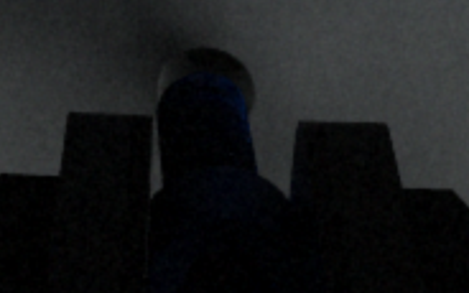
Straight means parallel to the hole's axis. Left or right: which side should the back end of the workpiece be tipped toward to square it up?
Left
